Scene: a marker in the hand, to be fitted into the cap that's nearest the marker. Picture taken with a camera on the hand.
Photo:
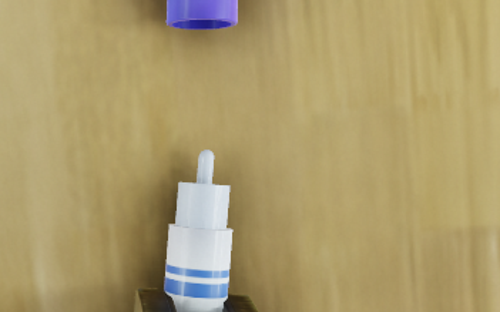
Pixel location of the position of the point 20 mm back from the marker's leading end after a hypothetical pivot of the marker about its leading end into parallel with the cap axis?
(203, 238)

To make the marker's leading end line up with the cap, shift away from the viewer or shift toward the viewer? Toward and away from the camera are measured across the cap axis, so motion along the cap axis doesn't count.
Toward

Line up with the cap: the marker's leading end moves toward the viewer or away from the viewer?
Toward

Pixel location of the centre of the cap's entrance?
(201, 24)

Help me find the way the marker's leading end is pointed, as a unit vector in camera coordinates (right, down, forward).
[0.07, -1.00, -0.05]

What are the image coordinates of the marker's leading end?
(207, 149)

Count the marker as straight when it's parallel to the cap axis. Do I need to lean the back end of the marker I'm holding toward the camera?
No.

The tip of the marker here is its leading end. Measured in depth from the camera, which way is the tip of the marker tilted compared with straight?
Away from the camera

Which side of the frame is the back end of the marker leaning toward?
Left

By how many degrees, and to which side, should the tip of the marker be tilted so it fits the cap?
3° to the left

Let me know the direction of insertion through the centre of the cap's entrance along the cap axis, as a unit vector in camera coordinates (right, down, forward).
[0.02, -1.00, -0.08]

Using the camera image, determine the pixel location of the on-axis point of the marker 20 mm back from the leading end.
(200, 238)

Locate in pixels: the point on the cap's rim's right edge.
(231, 24)

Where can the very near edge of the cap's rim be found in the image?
(201, 19)

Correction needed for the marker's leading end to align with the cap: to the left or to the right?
Left

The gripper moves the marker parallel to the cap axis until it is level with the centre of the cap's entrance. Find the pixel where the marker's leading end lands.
(211, 27)

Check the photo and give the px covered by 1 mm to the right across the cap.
4.7

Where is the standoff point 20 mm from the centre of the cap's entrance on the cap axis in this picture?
(198, 117)

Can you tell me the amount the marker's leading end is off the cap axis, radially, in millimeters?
4.1
